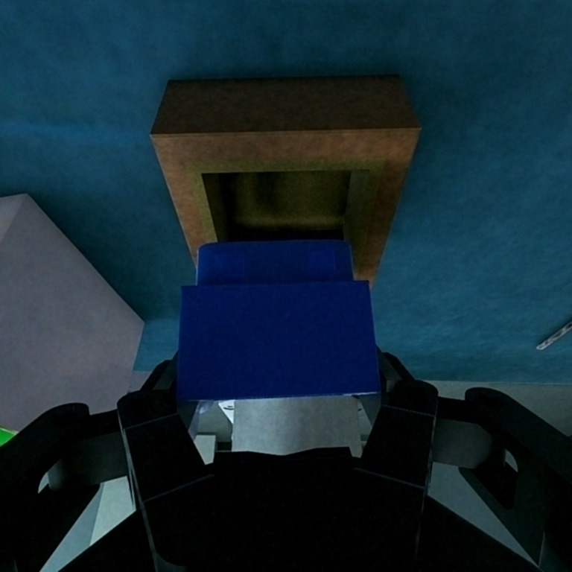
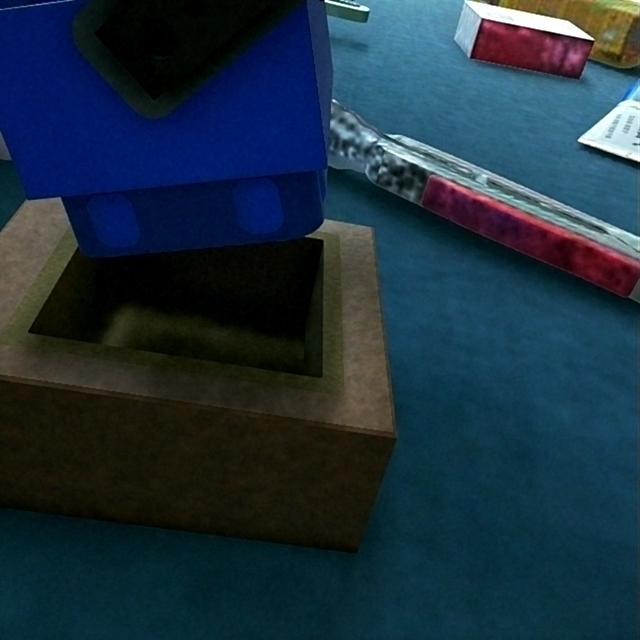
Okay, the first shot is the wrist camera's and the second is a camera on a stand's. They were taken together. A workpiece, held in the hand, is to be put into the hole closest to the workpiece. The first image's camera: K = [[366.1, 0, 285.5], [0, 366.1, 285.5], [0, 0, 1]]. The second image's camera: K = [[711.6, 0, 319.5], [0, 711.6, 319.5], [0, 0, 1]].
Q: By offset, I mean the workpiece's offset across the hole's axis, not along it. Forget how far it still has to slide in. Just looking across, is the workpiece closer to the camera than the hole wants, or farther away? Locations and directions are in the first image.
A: closer

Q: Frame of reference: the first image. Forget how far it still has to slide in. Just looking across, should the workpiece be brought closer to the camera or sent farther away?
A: farther away

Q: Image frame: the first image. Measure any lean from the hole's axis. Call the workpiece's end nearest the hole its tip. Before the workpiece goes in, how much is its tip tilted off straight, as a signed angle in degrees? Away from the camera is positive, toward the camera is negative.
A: -18.1°

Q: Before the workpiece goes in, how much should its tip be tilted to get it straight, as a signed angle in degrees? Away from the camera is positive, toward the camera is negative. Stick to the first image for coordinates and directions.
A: +18.1°

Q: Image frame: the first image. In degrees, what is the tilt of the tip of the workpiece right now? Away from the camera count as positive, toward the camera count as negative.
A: -18.1°

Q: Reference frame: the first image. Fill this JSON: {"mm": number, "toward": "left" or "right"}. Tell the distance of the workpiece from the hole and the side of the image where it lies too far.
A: {"mm": 5.5, "toward": "left"}

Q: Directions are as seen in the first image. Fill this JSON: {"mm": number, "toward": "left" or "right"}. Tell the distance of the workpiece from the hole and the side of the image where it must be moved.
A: {"mm": 5.5, "toward": "right"}

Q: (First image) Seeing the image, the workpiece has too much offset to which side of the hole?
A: The left
